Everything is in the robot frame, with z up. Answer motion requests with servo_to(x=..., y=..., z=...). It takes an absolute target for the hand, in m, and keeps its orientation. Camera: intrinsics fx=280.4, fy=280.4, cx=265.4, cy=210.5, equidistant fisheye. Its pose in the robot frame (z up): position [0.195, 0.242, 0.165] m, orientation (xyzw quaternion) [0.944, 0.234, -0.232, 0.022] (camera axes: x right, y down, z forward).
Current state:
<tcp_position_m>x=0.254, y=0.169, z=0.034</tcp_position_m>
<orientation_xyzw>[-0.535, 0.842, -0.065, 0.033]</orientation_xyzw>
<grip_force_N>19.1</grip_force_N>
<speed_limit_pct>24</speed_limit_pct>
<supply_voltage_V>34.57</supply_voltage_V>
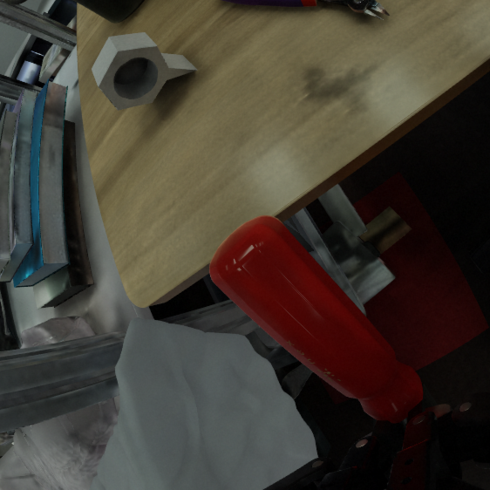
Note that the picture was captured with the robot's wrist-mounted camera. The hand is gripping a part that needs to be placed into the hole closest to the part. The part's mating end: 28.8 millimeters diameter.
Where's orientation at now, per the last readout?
[-0.535, 0.842, -0.065, 0.033]

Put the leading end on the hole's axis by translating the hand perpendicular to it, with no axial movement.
servo_to(x=0.252, y=0.164, z=0.017)
